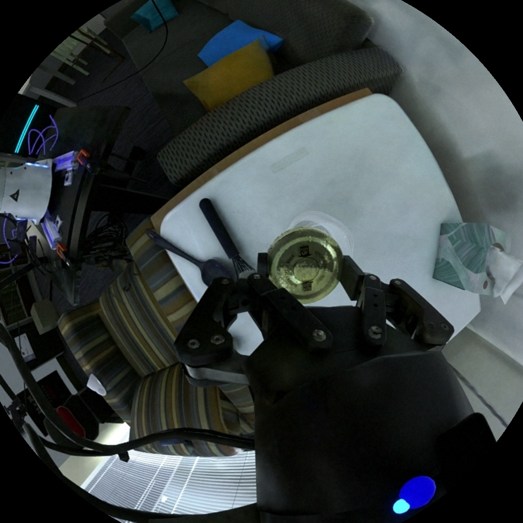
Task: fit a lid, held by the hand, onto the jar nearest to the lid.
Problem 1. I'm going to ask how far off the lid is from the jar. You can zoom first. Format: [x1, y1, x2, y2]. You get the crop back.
[220, 170, 390, 340]
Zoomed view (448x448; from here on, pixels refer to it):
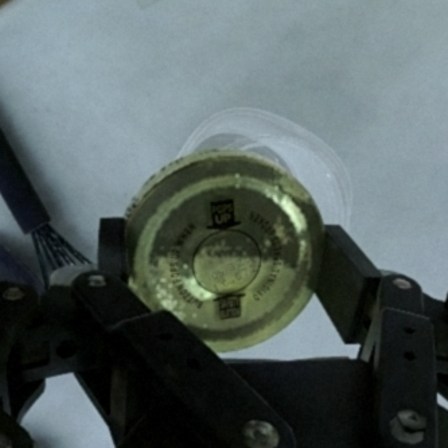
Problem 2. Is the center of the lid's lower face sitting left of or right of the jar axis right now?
left
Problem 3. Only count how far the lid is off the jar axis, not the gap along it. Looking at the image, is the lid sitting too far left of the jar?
Yes
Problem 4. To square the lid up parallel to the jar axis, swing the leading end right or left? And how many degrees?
8° right
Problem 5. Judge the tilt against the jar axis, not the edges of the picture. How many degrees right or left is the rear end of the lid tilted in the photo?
8° right.
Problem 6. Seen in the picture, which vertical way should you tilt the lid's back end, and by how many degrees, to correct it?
Up, 13°
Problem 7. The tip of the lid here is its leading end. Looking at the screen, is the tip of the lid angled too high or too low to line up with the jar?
Too high
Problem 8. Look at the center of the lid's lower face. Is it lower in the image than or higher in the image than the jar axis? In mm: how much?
7.3 mm lower
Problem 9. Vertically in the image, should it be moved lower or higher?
Higher
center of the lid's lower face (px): (219, 249)
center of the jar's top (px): (272, 221)
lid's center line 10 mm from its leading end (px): (225, 262)
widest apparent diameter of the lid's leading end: 203 px
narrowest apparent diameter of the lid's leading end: 184 px
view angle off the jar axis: 12°
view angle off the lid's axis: 26°
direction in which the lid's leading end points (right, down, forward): [-0.01, -0.37, 0.93]
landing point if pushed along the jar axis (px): (215, 240)
